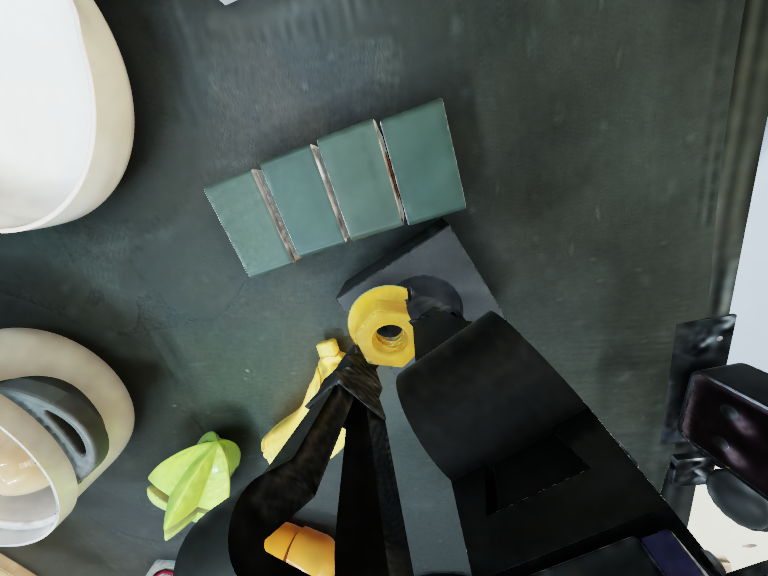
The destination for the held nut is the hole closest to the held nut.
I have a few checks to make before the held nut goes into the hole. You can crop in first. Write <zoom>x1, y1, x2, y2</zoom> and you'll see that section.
<zoom>260, 170, 510, 420</zoom>
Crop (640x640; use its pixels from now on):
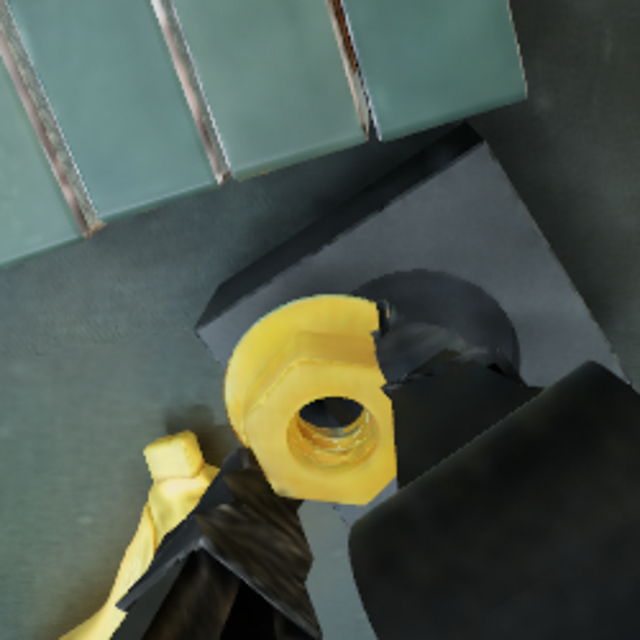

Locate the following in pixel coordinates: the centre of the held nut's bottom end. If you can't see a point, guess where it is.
(331, 392)

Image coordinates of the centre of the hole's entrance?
(416, 367)

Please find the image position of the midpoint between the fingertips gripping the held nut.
(339, 407)

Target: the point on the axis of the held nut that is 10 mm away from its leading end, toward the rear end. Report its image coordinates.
(332, 427)

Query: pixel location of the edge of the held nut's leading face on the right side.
(437, 387)

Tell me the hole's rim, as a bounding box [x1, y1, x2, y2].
[315, 270, 520, 455]

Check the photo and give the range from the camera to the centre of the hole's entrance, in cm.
13.3 cm

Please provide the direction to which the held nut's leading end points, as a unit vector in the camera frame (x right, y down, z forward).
[-0.01, -0.40, 0.92]

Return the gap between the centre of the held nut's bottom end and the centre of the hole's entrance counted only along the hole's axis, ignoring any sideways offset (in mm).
12.5 mm

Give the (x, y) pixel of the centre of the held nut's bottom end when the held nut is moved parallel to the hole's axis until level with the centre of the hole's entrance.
(334, 360)

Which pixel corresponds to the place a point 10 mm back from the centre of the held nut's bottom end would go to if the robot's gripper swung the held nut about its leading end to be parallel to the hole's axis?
(328, 423)

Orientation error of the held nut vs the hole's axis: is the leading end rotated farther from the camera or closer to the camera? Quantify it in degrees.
Closer, 4 degrees

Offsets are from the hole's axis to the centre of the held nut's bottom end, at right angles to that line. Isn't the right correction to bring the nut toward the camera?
No
